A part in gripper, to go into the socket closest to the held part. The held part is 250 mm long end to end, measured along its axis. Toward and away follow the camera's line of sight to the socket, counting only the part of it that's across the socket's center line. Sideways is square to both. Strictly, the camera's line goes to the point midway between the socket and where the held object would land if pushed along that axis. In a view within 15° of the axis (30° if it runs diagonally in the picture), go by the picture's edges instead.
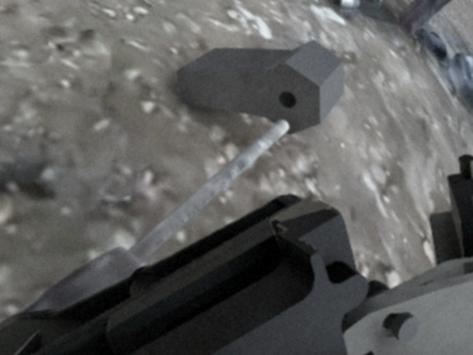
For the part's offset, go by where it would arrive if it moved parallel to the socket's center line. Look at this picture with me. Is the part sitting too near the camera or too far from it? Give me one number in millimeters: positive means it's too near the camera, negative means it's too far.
-10 mm

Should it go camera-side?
Yes.

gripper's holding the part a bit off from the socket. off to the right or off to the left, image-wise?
to the right

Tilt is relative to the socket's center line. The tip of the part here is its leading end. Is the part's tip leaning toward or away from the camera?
It's leaning toward the camera.

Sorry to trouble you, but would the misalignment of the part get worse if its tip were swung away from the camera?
No

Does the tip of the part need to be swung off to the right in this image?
No.
